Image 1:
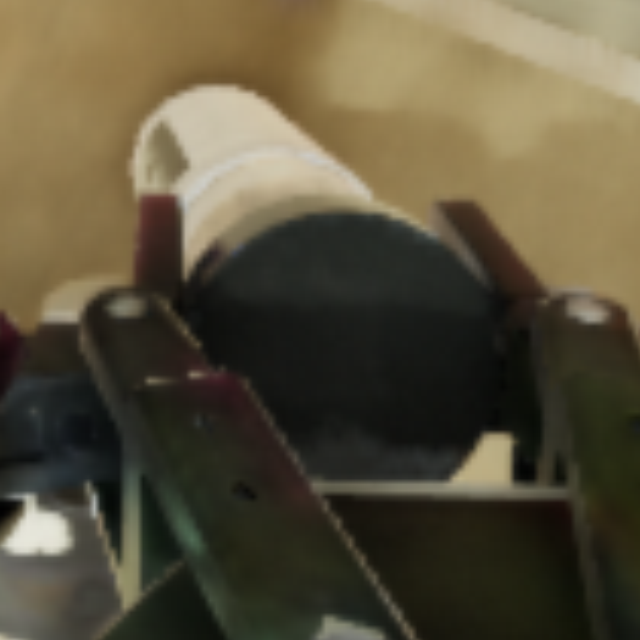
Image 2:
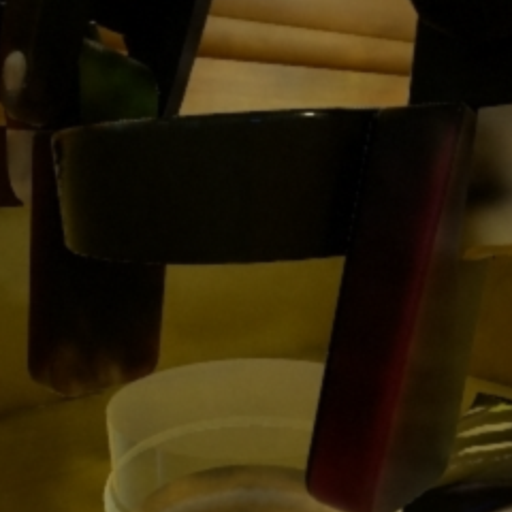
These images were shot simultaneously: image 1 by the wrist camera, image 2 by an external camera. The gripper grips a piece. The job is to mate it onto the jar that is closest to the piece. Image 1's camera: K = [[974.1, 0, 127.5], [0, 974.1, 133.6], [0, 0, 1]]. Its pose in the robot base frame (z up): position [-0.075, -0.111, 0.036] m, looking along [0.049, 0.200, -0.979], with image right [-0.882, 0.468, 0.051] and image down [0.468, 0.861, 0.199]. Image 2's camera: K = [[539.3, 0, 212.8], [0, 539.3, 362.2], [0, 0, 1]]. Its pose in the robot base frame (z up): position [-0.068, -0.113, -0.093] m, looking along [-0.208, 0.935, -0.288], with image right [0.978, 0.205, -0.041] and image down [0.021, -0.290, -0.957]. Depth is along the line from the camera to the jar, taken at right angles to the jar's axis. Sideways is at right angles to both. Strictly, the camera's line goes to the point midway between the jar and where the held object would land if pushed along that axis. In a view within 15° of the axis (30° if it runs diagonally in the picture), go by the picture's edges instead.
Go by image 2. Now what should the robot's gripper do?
Swing the piece's back end 4 degrees away from the camera, pivoting on its leading end. Then slide it straight on.
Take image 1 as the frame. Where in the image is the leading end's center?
(321, 340)
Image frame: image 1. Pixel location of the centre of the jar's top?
(291, 288)
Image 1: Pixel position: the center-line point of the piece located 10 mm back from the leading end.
(337, 365)
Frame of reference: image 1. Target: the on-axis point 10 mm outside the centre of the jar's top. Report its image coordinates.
(304, 310)
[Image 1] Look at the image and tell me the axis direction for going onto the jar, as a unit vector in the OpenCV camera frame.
[-0.05, -0.20, 0.98]
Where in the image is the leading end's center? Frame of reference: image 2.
(245, 231)
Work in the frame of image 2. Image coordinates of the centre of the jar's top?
(247, 394)
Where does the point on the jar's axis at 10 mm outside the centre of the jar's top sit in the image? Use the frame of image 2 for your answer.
(246, 325)
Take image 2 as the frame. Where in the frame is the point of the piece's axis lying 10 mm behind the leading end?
(242, 146)
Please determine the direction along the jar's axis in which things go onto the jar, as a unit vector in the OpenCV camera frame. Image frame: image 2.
[0.04, 0.96, 0.29]
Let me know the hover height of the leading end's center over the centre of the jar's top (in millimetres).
22.3
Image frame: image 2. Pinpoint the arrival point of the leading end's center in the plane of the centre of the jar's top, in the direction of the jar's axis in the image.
(248, 395)
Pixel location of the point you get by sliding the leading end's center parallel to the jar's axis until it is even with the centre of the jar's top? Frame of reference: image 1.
(289, 286)
